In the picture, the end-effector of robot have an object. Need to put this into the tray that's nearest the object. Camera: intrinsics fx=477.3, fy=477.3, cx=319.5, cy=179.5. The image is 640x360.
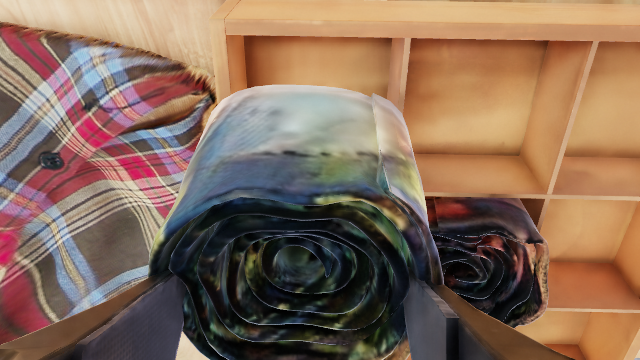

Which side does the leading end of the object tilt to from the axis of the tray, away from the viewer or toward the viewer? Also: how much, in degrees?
6° toward
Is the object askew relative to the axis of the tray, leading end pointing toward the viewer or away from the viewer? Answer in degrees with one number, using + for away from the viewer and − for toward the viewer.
-6
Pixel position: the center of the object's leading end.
[307, 176]
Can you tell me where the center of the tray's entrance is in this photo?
[314, 119]
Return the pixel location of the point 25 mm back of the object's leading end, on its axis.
[304, 219]
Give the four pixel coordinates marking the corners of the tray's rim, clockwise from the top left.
[225, 33], [406, 36], [390, 191], [239, 188]
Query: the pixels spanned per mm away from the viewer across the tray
1.9
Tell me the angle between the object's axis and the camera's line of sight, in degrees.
37
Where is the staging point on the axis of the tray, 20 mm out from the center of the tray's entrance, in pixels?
[313, 137]
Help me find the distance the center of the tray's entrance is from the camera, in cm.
23.6 cm
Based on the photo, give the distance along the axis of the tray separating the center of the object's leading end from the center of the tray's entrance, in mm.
55
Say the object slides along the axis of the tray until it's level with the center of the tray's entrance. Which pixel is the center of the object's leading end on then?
[312, 119]
